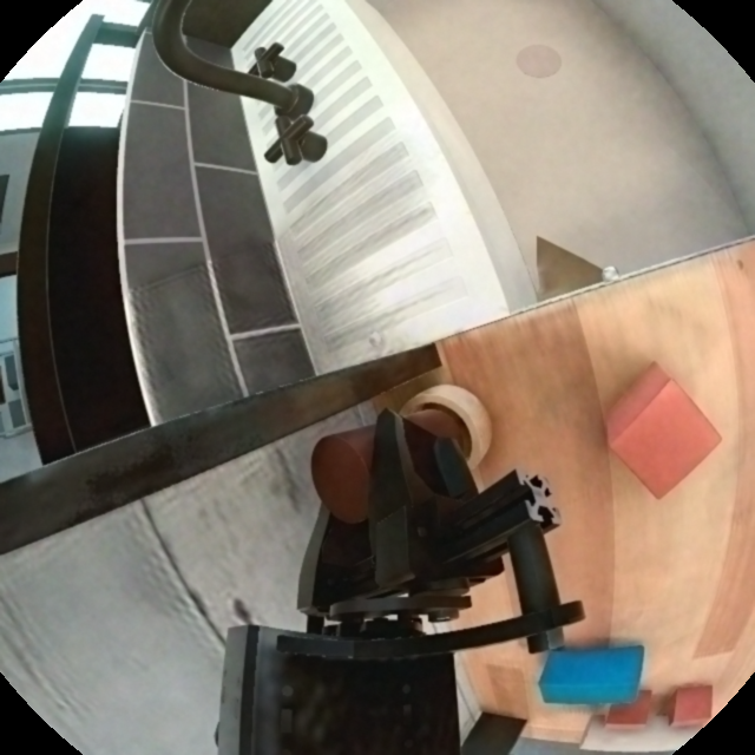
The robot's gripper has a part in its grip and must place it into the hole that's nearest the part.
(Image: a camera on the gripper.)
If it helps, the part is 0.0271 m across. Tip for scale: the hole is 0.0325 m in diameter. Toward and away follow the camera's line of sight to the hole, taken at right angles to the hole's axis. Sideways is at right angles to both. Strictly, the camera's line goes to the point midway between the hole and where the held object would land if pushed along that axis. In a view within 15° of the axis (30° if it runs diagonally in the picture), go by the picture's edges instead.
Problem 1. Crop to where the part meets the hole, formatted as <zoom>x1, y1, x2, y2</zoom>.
<zoom>270, 330, 540, 600</zoom>
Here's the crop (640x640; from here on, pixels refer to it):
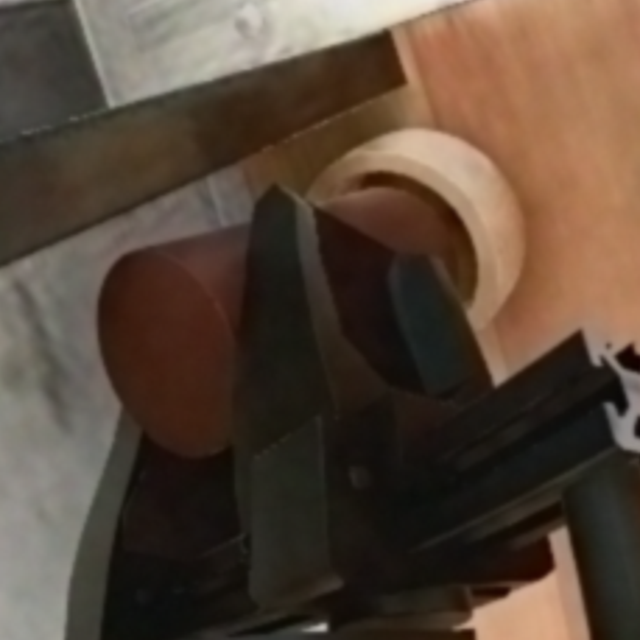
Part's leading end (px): x=389, y=265
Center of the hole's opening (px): x=391, y=260
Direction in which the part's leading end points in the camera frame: [0.67, -0.08, 0.73]
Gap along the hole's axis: 5.9 mm
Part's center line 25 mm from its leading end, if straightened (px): x=311, y=331
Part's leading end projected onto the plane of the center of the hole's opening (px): x=404, y=252
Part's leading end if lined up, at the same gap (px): x=375, y=273

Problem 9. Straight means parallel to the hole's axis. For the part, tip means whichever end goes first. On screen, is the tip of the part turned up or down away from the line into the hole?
down

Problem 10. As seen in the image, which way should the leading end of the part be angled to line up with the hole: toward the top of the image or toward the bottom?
top

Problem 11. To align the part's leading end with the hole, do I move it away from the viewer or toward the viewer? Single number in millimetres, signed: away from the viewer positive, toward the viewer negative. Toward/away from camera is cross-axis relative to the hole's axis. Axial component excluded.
3.3

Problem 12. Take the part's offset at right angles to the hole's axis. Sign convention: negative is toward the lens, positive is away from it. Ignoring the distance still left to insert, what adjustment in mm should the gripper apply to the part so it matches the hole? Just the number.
3.3
